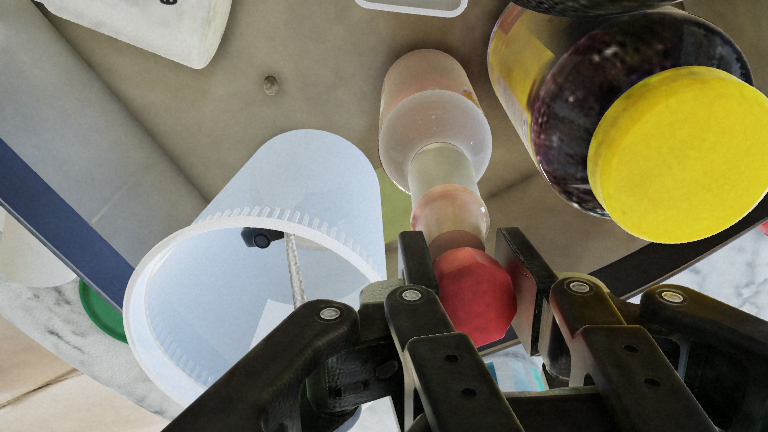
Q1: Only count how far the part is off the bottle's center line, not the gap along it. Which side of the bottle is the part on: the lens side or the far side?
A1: the far side
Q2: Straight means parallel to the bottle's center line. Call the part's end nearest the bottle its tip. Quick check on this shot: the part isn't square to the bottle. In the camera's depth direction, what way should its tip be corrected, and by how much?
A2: Toward the camera, 13.4°
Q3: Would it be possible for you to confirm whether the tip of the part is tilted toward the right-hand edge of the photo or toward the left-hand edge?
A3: It is tilted toward the left-hand edge.
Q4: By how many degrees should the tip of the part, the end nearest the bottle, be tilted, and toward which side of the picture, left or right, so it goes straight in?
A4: 7.7° to the right
